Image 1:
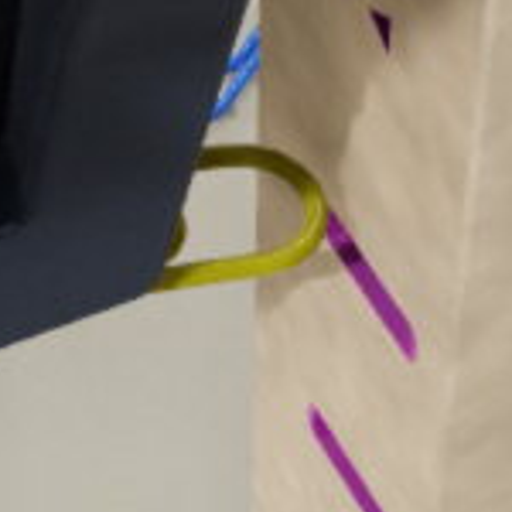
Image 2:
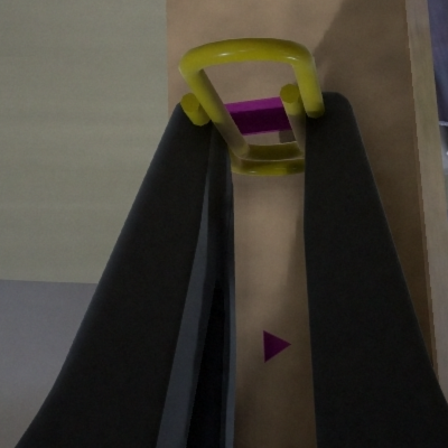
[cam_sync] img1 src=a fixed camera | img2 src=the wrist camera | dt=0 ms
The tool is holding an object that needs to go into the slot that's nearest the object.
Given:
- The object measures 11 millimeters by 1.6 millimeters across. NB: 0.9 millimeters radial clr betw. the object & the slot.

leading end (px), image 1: (325, 197)
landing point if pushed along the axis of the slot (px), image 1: (351, 187)
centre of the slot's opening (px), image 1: (365, 277)
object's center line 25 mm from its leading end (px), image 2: (262, 122)
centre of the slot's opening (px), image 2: (262, 116)
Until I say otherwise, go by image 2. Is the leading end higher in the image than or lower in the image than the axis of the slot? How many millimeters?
7 mm lower
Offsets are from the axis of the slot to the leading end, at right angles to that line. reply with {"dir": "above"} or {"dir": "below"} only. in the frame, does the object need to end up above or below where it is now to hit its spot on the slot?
{"dir": "above"}
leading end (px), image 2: (283, 168)
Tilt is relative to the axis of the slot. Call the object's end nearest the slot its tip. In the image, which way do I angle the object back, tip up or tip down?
Tip down
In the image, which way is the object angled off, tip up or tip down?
Tip up
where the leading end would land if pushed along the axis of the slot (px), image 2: (288, 173)
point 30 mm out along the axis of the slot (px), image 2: (167, 17)
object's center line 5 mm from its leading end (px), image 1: (250, 208)
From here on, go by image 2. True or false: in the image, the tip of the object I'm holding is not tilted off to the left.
False
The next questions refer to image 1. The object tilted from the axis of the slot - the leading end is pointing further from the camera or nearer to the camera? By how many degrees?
1° nearer
